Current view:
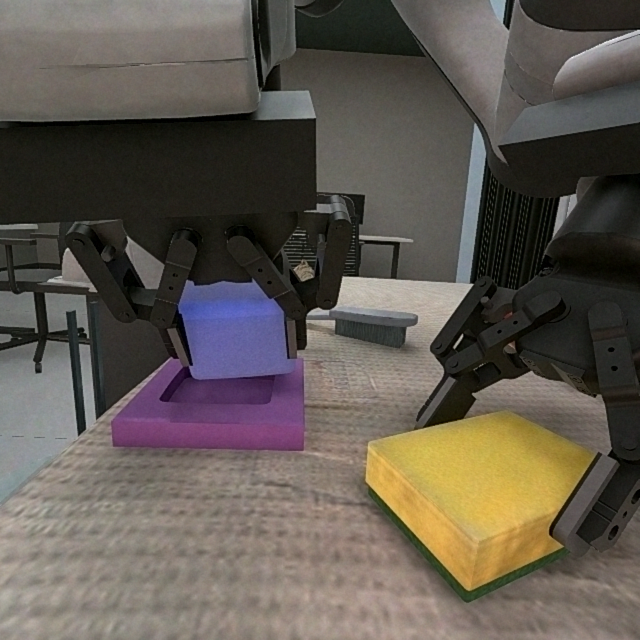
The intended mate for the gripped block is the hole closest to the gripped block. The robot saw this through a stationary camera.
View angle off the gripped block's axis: 61 degrees

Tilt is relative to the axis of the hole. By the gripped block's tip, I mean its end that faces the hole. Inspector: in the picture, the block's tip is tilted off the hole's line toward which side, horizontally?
Right

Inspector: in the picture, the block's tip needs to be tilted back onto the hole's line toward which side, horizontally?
Left
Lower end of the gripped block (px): (247, 352)

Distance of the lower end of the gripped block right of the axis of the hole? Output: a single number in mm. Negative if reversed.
17.3

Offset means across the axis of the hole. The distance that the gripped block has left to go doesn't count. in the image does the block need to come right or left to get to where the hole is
left
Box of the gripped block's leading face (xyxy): [190, 329, 294, 382]

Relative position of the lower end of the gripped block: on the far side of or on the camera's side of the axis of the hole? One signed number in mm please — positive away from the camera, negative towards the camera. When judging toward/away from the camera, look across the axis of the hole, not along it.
10.1

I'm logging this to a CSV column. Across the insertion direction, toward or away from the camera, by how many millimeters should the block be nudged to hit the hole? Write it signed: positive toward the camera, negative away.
10.1
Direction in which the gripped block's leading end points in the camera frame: [0.03, 0.90, 0.43]
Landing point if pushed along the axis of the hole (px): (247, 375)

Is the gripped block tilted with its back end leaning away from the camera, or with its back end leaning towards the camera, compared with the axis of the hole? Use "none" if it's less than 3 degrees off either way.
Towards
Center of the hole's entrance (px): (223, 381)

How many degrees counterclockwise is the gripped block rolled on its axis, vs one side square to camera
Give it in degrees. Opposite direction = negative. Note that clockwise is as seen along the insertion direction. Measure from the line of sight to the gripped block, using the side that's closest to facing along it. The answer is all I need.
-8

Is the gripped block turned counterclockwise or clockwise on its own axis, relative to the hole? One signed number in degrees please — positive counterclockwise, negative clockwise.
2

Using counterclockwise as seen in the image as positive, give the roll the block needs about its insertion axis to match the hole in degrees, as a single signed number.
-2
